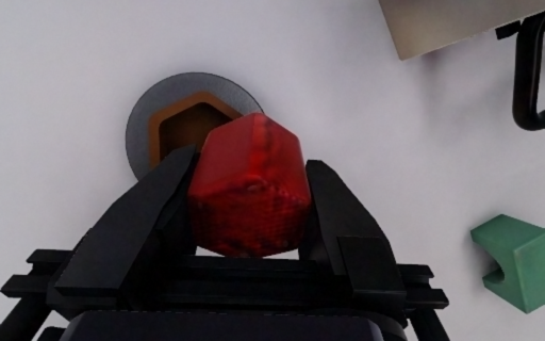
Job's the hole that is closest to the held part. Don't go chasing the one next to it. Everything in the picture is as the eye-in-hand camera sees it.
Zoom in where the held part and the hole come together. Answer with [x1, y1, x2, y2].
[140, 41, 440, 341]
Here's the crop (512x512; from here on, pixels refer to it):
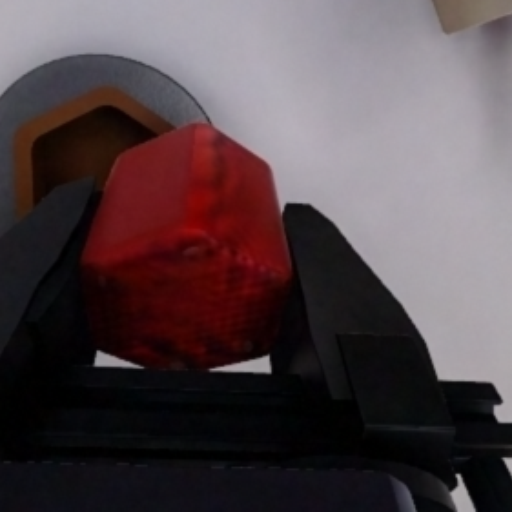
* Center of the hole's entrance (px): [106, 183]
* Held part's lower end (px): [193, 195]
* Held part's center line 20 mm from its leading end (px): [189, 244]
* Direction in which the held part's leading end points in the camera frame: [-0.01, -0.62, 0.79]
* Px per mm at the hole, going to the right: 3.5
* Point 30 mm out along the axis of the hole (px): [87, 199]
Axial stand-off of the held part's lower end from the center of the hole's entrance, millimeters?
Unclear from nearly end-on: about 7 to 21 mm. A look from the side would help.
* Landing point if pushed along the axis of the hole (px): [189, 187]
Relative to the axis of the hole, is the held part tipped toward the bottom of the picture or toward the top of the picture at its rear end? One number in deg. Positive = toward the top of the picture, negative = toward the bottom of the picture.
-25.5
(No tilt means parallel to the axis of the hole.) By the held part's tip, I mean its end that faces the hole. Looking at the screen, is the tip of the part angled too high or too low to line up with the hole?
Too high
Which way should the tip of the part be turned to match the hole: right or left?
Left
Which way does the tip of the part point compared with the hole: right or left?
Right
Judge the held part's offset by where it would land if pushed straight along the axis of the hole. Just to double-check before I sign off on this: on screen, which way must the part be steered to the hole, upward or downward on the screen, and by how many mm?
Upward, 1.8 mm
